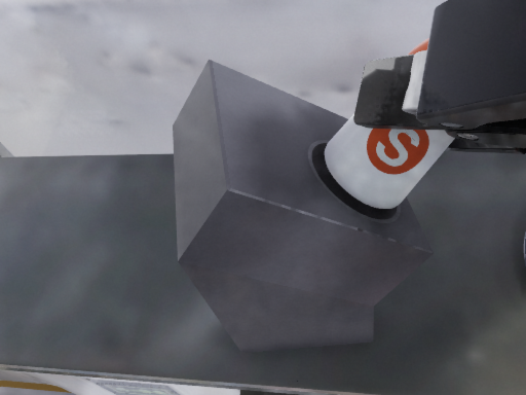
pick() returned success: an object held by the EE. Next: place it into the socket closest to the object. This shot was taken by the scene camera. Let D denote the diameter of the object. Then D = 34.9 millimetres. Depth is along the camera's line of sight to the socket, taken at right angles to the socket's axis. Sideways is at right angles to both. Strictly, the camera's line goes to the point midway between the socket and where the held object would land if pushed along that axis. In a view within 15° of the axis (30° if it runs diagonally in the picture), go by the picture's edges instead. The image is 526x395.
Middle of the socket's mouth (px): (355, 179)
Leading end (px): (359, 178)
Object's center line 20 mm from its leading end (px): (392, 139)
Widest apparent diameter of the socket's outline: 104 px
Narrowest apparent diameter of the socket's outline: 46 px
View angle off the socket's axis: 64°
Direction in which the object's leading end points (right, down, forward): [-0.50, 0.67, 0.55]

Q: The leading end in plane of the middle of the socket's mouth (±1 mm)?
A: Yes
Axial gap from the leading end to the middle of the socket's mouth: 1 mm
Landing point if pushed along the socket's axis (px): (358, 179)
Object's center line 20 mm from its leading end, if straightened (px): (392, 139)

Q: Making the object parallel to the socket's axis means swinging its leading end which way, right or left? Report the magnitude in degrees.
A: 0°

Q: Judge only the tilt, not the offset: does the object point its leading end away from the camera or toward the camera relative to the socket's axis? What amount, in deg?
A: 0°

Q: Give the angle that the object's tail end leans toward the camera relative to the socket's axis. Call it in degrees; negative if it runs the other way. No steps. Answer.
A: 0

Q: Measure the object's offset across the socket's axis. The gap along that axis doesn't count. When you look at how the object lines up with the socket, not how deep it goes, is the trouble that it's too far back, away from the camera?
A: Yes

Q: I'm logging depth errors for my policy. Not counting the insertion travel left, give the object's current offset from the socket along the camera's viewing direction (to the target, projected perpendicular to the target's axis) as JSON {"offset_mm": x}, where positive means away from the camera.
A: {"offset_mm": 2}
